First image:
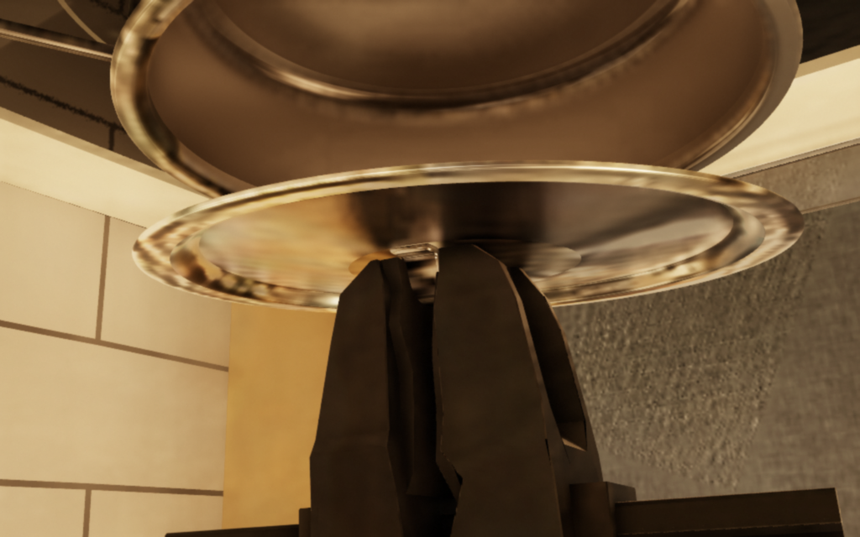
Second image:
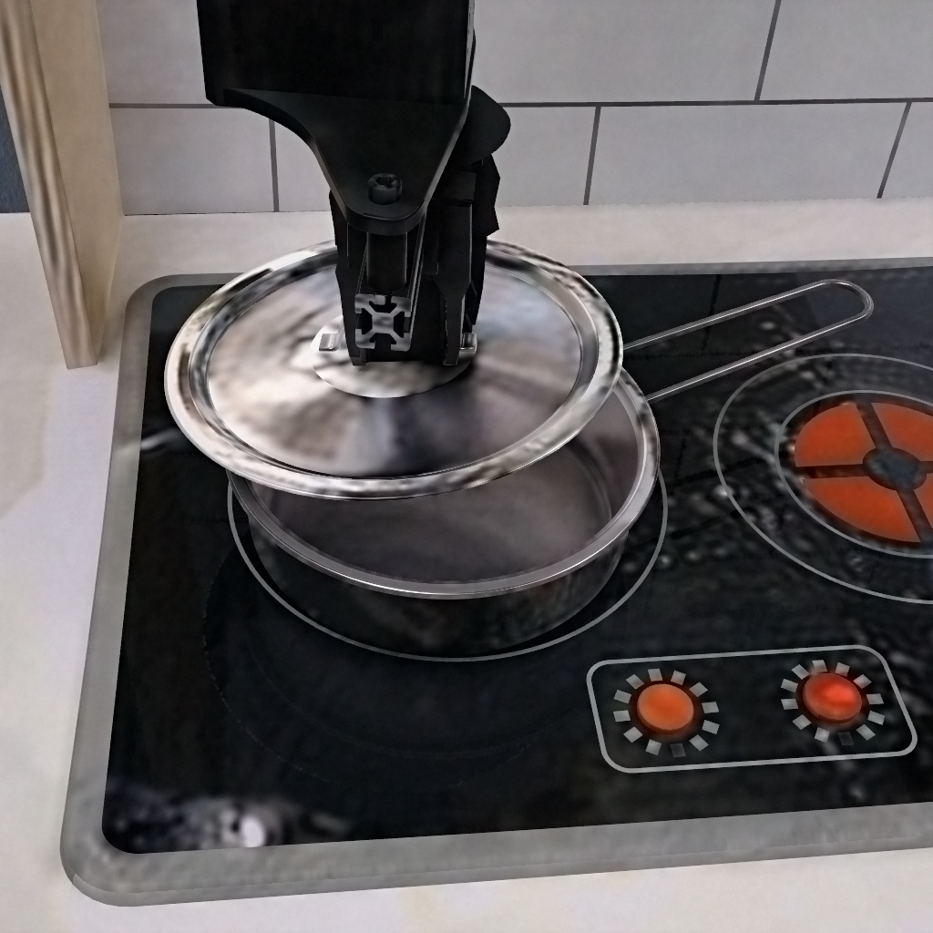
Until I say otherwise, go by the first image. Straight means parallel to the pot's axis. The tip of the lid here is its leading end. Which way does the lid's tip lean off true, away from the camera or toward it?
Toward

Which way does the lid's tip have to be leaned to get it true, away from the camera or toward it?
Away

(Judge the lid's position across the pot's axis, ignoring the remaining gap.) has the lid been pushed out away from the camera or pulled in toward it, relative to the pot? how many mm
pushed out away from the camera, 12.4 mm
